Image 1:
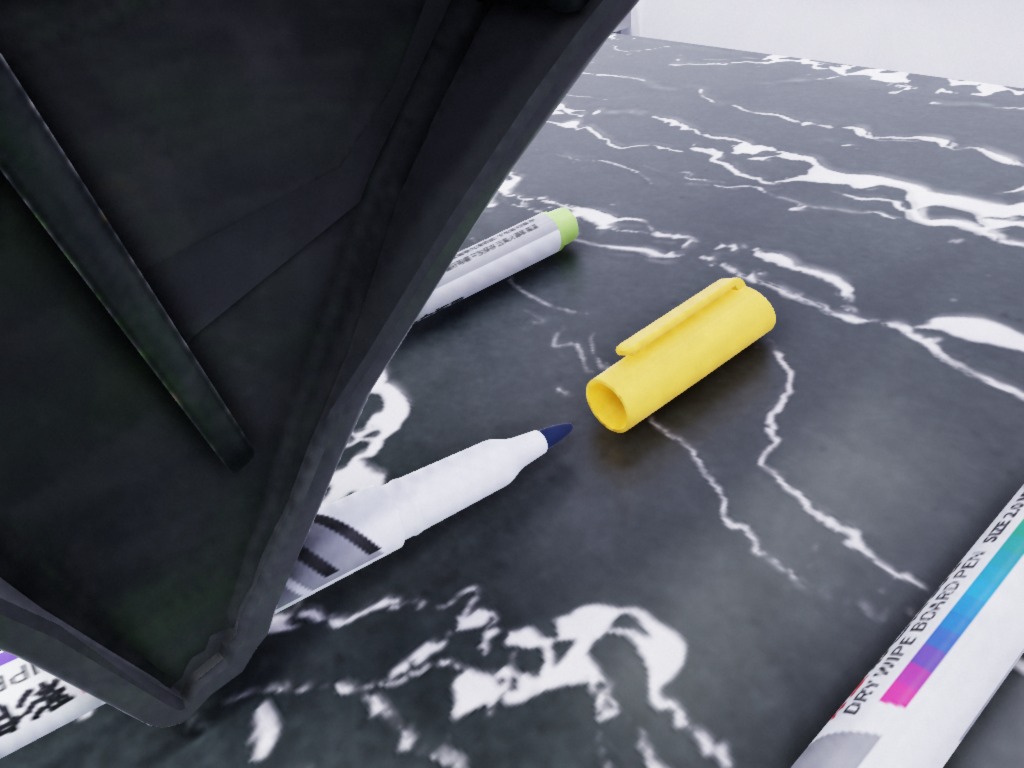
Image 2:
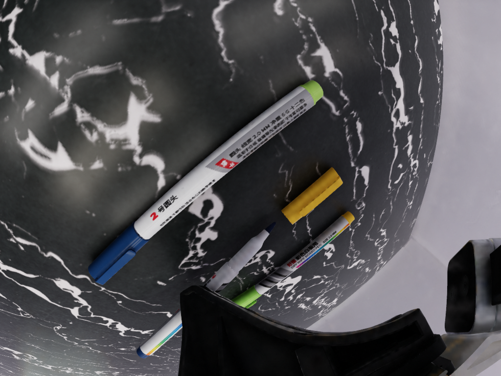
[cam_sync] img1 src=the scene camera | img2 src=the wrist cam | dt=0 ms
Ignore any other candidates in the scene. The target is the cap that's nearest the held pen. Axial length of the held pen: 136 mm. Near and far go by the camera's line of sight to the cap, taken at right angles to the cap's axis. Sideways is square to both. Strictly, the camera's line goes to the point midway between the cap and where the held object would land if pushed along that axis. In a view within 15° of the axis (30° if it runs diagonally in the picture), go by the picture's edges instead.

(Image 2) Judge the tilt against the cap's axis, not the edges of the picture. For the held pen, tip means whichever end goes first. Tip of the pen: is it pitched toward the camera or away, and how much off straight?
Away, 6.2°

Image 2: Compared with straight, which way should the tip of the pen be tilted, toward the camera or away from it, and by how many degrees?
Toward the camera, 6.2°

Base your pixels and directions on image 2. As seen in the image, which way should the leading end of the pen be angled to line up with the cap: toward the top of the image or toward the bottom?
bottom

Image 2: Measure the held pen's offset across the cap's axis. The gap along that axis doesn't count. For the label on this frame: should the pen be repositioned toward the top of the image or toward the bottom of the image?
Bottom

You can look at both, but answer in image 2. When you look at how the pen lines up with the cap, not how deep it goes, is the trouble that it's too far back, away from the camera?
No
